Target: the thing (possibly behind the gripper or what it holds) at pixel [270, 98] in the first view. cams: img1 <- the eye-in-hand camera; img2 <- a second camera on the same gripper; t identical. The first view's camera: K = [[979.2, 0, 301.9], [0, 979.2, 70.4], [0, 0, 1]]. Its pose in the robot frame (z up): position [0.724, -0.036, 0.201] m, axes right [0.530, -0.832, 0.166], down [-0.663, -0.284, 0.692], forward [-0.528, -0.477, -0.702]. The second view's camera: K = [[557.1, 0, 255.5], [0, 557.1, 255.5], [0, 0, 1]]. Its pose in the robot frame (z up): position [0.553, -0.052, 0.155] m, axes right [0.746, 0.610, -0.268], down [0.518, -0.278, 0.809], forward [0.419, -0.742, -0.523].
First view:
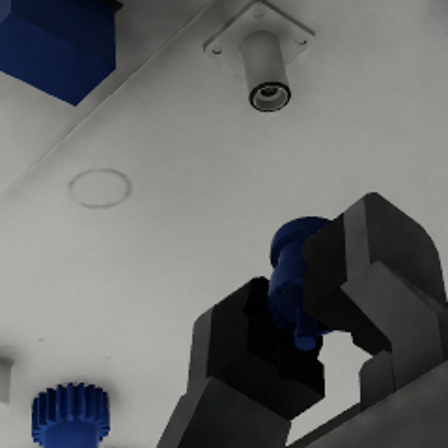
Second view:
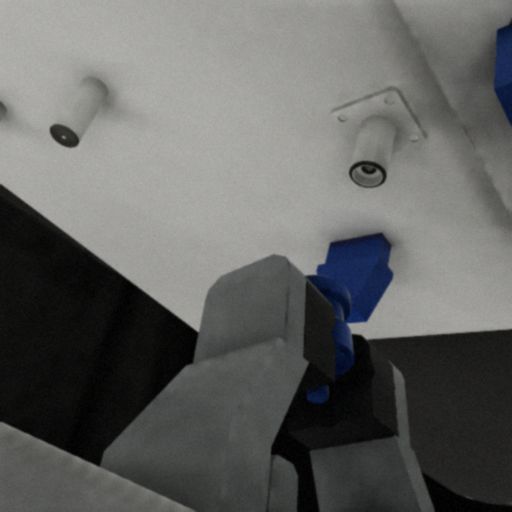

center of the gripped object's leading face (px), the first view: [312, 246]
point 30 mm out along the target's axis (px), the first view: [294, 220]
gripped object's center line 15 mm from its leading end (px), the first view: [309, 308]
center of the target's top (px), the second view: [367, 176]
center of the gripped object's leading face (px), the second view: [312, 297]
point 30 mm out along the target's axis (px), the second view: [342, 287]
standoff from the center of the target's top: 33 mm
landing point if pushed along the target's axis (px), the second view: [343, 177]
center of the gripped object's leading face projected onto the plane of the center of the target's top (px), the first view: [284, 114]
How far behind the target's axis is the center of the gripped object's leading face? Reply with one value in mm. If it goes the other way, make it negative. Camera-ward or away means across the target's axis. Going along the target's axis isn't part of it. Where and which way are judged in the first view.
5
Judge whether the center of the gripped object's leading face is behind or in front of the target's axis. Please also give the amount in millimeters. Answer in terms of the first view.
5 mm behind
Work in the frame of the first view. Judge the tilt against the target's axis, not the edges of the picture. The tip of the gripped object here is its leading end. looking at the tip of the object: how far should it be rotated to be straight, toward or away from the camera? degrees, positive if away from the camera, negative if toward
-14°
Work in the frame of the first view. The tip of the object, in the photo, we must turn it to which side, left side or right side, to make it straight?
left
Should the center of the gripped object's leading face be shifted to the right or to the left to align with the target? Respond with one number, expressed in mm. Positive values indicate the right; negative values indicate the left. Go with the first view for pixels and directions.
-2
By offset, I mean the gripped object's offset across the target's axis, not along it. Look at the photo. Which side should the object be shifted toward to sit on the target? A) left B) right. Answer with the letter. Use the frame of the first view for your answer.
A
